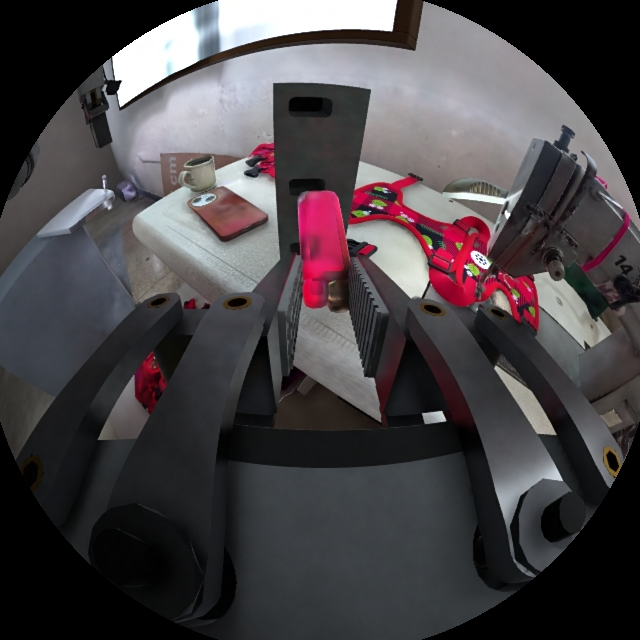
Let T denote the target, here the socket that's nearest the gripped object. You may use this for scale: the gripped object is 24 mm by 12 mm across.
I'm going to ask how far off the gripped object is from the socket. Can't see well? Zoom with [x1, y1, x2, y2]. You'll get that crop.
[230, 100, 460, 330]
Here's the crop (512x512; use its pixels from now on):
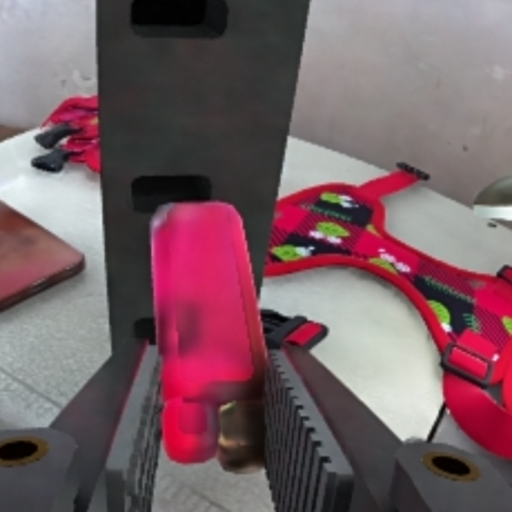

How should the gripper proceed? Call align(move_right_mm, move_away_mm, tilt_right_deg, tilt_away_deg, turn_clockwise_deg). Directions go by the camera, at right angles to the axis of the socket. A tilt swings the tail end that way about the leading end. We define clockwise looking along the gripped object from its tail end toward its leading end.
align(-4.8, 2.3, 7, -14, 3)
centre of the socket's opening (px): [170, 193]
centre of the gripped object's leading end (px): [193, 212]
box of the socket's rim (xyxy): [129, 174, 211, 213]
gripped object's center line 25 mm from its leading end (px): [202, 279]
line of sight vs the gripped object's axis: 42 deg
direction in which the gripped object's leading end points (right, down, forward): [-0.09, -0.95, 0.29]
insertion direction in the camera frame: [-0.15, -0.84, 0.52]
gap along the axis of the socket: 20.9 mm
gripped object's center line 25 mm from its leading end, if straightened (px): [208, 259]
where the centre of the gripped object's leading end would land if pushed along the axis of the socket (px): [184, 183]
